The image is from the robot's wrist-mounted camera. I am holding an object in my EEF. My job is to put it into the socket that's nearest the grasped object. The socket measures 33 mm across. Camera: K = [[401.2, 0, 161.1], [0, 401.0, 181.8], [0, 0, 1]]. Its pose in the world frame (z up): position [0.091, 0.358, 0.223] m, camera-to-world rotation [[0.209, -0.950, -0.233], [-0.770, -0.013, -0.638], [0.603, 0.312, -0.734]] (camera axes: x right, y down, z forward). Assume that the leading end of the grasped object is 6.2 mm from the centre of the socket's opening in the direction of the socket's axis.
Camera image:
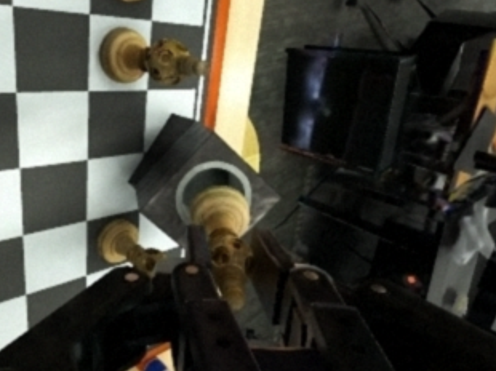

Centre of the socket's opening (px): (214, 198)
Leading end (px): (218, 210)
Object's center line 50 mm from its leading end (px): (231, 270)
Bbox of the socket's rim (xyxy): [182, 168, 244, 228]
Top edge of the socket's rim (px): (215, 167)
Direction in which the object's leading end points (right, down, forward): [0.04, -0.41, 0.91]

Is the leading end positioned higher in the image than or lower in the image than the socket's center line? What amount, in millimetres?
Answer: Lower, 4.1 mm

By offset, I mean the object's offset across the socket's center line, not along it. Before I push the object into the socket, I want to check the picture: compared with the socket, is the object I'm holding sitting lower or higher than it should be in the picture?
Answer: lower

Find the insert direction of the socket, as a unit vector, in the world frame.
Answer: [0.00, -0.53, -0.85]

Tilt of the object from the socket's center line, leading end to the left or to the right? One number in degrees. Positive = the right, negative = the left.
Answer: 7.7

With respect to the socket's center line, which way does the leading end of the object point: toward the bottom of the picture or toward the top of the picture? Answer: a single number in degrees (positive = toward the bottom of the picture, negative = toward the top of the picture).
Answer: -9.1

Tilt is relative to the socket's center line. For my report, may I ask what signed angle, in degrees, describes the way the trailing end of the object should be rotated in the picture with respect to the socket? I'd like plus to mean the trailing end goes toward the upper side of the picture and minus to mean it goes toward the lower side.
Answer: +9.1°

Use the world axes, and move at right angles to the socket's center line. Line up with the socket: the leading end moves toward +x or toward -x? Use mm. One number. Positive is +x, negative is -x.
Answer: 3.8

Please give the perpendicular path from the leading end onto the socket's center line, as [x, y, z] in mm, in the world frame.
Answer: [3.8, 1.7, -1.1]

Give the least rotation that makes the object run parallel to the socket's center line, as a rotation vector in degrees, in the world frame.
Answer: [6, 9, -6]
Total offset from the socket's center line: 4.3 mm
